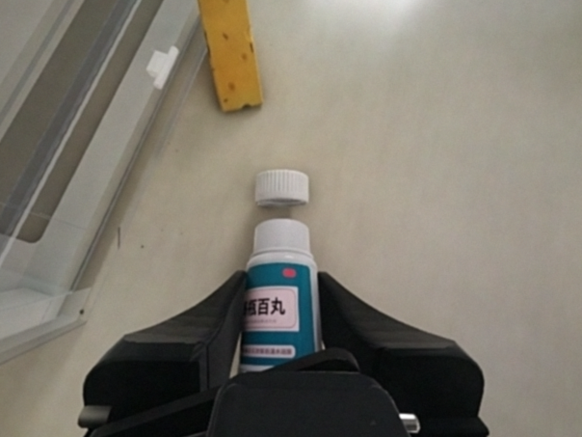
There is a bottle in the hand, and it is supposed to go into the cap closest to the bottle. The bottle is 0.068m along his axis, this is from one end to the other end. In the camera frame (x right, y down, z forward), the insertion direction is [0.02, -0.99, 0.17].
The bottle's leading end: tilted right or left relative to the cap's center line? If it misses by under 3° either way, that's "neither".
neither
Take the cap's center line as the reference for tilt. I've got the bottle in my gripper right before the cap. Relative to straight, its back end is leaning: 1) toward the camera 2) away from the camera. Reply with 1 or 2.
1
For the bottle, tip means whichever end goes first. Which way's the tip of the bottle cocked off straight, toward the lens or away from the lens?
Away
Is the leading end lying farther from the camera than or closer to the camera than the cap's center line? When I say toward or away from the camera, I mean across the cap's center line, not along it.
closer
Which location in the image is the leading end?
(281, 231)
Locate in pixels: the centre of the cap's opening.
(281, 203)
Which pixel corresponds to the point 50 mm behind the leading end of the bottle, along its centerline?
(281, 332)
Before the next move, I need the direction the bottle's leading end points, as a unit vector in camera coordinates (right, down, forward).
[0.01, -0.84, 0.54]
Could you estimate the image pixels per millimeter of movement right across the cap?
1.5
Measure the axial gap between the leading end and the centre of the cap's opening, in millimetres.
19.6 mm
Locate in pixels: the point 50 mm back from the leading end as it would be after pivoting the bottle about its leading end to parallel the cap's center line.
(280, 325)
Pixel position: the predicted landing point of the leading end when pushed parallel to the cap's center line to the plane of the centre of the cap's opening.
(282, 197)
